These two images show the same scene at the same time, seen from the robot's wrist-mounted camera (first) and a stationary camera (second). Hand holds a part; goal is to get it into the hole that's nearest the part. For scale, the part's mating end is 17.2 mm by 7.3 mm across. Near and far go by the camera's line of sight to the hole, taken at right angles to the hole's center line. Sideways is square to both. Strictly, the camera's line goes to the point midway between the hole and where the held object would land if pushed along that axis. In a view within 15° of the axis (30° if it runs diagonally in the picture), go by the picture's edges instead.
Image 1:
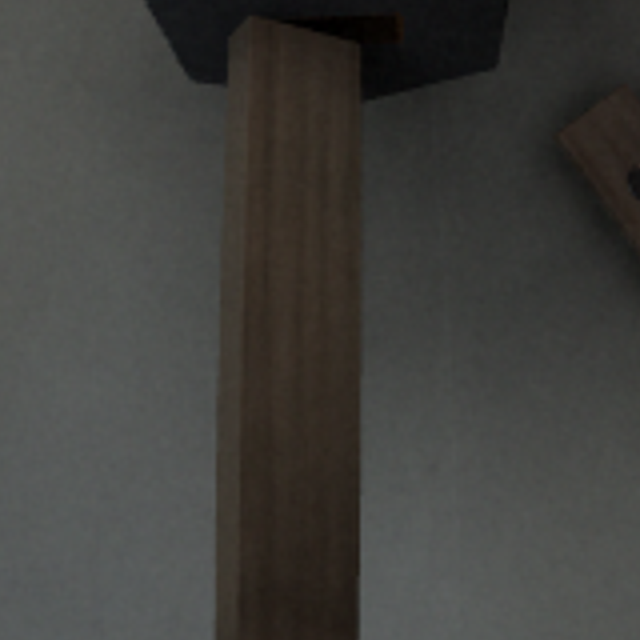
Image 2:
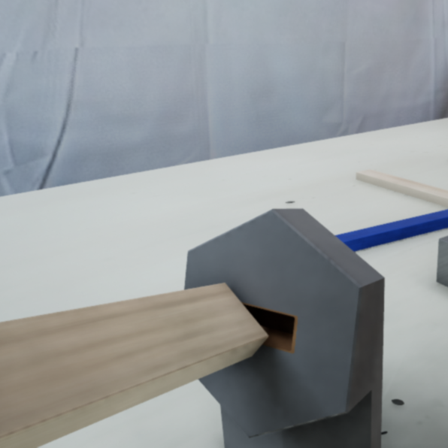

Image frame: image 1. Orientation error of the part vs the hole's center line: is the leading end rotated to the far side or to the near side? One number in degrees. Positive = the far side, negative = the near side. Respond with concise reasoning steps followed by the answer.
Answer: If it were straight, the part would be seen about 62° from end-on
It's seen about 60° from end-on
Its rear end leans 62 - 60 = 2° to the near side, so its leading end points to the far side
Answer: 2

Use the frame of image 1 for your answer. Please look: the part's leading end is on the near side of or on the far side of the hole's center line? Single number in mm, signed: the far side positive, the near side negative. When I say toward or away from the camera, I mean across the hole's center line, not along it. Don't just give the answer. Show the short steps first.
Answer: Image 1: leading end at [295, 38], hole at [333, 30]
Image 2: leading end at [238, 318], hole at [259, 325]
Let g be the gap along the axis, d the offset away from image 1's camera, and s the offset to the right in image 1
s ≈ -5.3 mm
In image 1 it looks 1.0 mm out along the axis: 0.88 g + 0.48 d + 0.01 s = 1.0
In image 2 it looks -3.3 mm across the axis (down is positive): 0.8 d + 0.6 s = -3.3
Solving: g = 1.3 mm, d = -0.2 mm
Answer: -0.2

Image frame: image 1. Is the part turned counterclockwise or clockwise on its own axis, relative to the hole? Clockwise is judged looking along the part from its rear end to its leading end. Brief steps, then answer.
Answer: Across its leading end, its midline runs from [239, 24] to [348, 52]
Matched to the hole, that would run from [234, 42] to [357, 36]
So it's rolled about 35° clockwise
Answer: clockwise

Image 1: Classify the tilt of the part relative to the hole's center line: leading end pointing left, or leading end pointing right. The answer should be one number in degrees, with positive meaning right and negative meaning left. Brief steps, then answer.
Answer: Leading end at [295, 38]
50 mm back along its center line: [291, 386]
If it were straight, that would be at [296, 388]
The difference has a component of 4.6 px left
At about 7.83 px/mm, that's 4.6 / 7.83 = 0.6 mm
Its rear end leans asin(0.6 / 50) = 1° that way, so its leading end points right
Answer: 1

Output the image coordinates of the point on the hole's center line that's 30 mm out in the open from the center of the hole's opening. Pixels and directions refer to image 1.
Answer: [335, 229]

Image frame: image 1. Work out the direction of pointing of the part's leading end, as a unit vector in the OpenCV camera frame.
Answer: [0.01, -1.00, -0.01]

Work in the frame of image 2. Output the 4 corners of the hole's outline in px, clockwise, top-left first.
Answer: [230, 300], [294, 317], [291, 351], [227, 333]

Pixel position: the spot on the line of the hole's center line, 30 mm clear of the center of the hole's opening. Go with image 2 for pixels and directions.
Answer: [170, 360]

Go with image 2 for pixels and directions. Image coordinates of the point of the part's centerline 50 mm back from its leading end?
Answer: [41, 377]

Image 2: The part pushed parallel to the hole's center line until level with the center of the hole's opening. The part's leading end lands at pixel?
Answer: [241, 317]

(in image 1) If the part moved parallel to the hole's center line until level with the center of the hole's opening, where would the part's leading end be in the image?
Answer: [295, 30]
